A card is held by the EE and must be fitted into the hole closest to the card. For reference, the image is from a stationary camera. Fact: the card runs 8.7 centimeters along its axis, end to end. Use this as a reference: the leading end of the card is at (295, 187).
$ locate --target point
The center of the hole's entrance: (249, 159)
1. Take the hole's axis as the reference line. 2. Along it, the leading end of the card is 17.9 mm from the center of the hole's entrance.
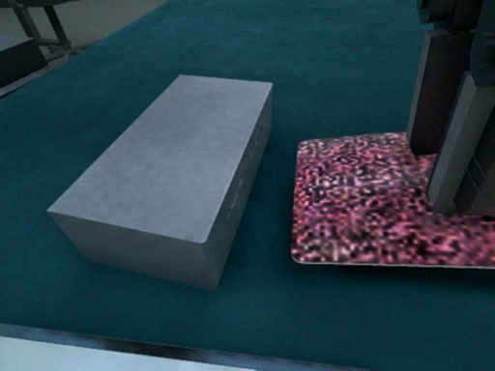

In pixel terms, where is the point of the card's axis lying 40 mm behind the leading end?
(427, 181)
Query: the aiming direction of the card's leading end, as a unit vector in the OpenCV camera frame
[-0.96, 0.05, 0.27]
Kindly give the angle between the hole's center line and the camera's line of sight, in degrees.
78°
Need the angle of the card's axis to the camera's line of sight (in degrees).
84°
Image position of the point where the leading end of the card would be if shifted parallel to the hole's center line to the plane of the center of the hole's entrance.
(244, 179)
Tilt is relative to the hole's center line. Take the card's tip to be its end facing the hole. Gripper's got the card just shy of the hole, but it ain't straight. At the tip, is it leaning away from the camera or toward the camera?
Away
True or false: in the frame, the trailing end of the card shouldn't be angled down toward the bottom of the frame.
False
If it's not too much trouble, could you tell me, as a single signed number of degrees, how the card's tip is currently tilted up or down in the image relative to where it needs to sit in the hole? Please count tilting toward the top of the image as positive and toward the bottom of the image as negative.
-12°
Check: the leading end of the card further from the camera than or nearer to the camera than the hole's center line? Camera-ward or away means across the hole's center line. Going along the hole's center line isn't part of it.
Nearer
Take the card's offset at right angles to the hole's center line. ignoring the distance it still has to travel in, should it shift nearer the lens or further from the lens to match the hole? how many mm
further from the lens, 3 mm
